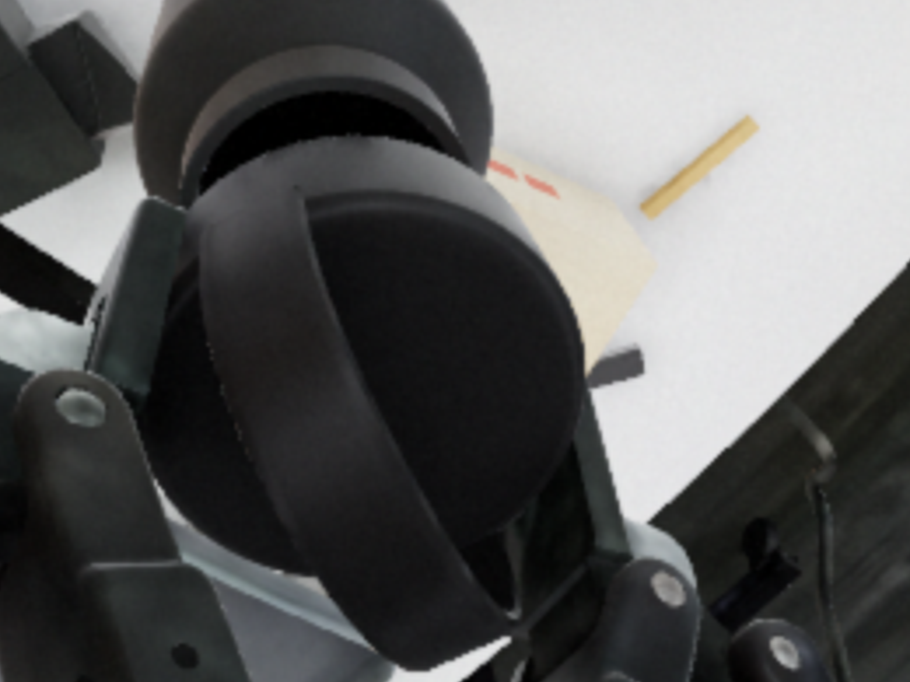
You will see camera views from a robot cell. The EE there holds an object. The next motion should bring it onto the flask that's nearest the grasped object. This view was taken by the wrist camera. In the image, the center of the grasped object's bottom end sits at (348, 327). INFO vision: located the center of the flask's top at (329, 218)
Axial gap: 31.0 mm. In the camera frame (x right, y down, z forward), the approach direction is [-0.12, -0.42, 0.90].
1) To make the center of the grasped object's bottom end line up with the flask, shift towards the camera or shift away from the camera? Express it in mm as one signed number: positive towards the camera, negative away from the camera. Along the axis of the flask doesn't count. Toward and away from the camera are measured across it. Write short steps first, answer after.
Leading end at (348, 327), flask at (329, 218)
Gap along the axis ≈ 31.0 mm
Pushed straight on, it lands at (331, 231)
Its miss has a component of 13.5 px away from the camera
Scale that way ≈ 5.17 px/mm
Offset = 13.5 / 5.17 = 2.6 mm
So: +2.6
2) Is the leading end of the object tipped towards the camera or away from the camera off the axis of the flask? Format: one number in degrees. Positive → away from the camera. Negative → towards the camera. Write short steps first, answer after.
If it were straight, the object would be seen about 33° from end-on
It's seen about 29° from end-on
Its back end leans 33 - 29 = 4° towards the camera, so its leading end points away from the camera
So: +4
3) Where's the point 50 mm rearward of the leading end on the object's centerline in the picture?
(391, 548)
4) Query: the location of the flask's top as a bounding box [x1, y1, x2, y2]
[179, 77, 476, 344]
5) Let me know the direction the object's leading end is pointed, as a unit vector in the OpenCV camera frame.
[-0.12, -0.37, 0.92]
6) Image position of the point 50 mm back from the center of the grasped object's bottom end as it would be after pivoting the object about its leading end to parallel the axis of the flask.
(391, 568)
